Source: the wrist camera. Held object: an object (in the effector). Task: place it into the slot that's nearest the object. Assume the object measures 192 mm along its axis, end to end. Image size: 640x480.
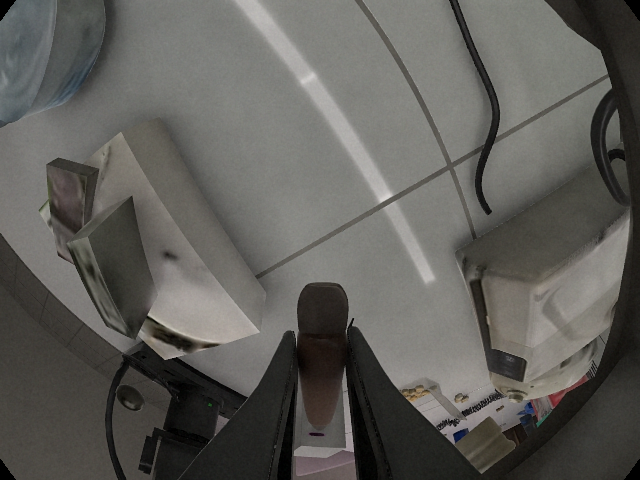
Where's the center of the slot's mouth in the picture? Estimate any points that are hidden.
(316, 434)
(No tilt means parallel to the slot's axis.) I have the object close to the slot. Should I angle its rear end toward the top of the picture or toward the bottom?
Top
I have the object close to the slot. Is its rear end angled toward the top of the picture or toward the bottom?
Bottom
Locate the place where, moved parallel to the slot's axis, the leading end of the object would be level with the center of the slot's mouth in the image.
(317, 431)
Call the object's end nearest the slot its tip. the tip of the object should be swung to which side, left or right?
left
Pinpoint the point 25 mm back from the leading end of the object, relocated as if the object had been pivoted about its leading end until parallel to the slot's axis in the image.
(329, 422)
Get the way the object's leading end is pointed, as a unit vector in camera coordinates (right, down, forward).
[-0.01, 0.78, 0.62]
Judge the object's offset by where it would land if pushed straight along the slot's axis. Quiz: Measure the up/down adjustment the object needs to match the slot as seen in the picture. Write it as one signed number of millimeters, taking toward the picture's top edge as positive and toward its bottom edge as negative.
-2.8 mm
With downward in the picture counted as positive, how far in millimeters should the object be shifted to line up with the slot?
+2.8 mm
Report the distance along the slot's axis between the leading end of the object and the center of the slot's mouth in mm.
5.1 mm
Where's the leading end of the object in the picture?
(319, 430)
